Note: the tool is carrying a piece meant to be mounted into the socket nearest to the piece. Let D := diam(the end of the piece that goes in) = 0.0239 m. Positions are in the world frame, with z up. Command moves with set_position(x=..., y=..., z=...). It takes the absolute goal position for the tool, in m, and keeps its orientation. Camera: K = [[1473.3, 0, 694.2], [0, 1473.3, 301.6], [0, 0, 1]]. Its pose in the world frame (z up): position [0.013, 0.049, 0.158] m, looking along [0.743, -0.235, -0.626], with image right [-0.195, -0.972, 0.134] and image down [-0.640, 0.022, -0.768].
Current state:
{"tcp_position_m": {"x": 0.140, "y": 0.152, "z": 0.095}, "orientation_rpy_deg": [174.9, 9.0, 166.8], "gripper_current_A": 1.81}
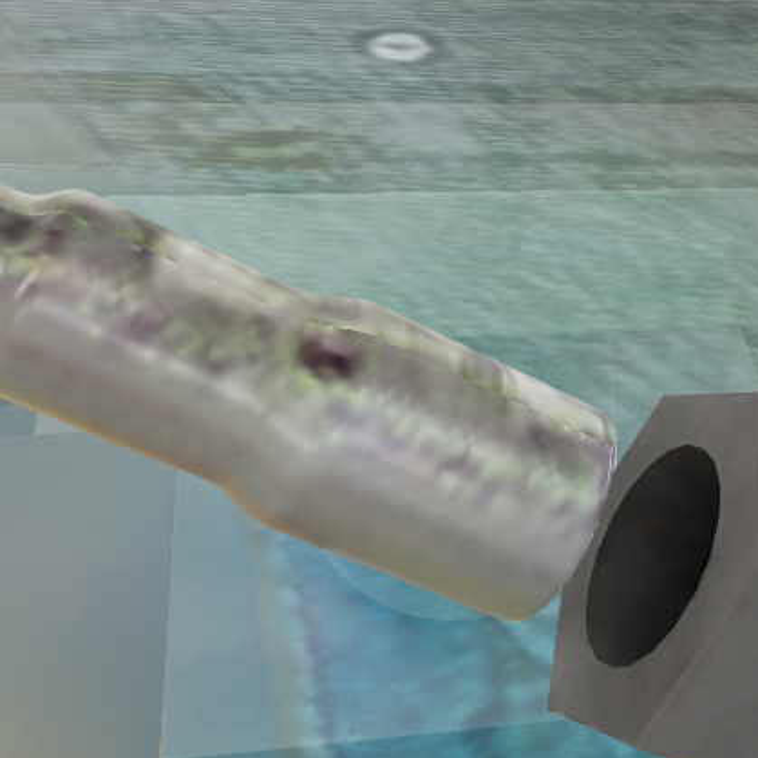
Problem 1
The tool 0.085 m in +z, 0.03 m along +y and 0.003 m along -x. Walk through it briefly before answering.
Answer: Now at {"x": 0.140, "y": 0.152, "z": 0.095}
Move by {"x": -0.003, "y": 0.030, "z": 0.085}
x: 0.140 - 0.003 = 0.137
y: 0.152 + 0.030 = 0.182
z: 0.095 + 0.085 = 0.180
Final answer: set_position(x=0.137, y=0.182, z=0.180)
